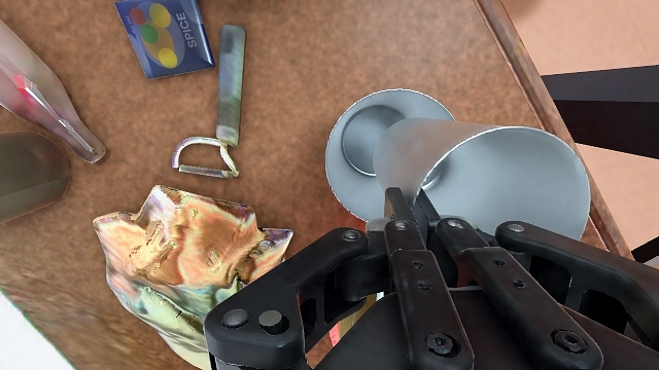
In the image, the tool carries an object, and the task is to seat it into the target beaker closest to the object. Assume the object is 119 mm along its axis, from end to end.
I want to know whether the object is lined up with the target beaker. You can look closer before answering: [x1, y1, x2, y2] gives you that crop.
[310, 30, 560, 280]
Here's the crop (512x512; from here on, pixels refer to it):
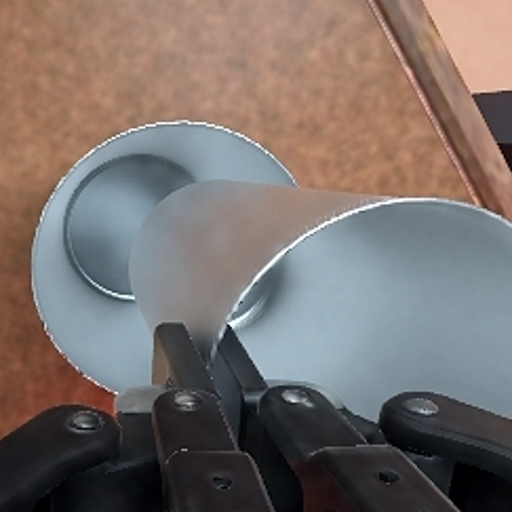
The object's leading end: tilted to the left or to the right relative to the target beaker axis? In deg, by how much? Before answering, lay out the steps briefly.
Leading end at (207, 261)
50 mm back along its center line: (261, 299)
If it were straight, that would be at (242, 288)
The difference has a component of 20.1 px to the right
At about 3.44 px/mm, that's 20.1 / 3.44 = 5.8 mm
Its back end leans asin(5.8 / 50) = 7° that way, so its leading end points to the left
Final answer: Left, 7°
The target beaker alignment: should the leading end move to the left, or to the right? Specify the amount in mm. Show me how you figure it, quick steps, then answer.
Leading end at (207, 261), target beaker at (174, 268)
Gap along the axis ≈ 25.6 mm
Pushed straight in, it lands at (193, 250)
Its miss has a component of 18.6 px to the right
Scale that way ≈ 2.57 px/mm
Offset = 18.6 / 2.57 = 7.2 mm
Final answer: Left, 7.2 mm
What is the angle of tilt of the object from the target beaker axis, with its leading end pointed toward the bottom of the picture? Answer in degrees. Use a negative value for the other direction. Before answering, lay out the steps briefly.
Leading end at (207, 261)
50 mm back along its center line: (261, 299)
If it were straight, that would be at (242, 288)
The difference has a component of 11.3 px toward the bottom of the picture
At about 3.36 px/mm, that's 11.3 / 3.36 = 3.4 mm
Its back end leans asin(3.4 / 50) = 4° that way, so its leading end points toward the top of the picture
Final answer: -4
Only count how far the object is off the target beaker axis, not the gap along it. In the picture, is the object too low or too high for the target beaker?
It's too high in the picture.
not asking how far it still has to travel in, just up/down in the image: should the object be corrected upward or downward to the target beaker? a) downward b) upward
a
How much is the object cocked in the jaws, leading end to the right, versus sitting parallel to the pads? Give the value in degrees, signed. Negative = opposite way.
-6
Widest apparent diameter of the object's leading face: 160 px
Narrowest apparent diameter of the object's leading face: 145 px
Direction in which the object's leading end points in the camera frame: [-0.11, -0.30, 0.95]
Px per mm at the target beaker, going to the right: 2.6
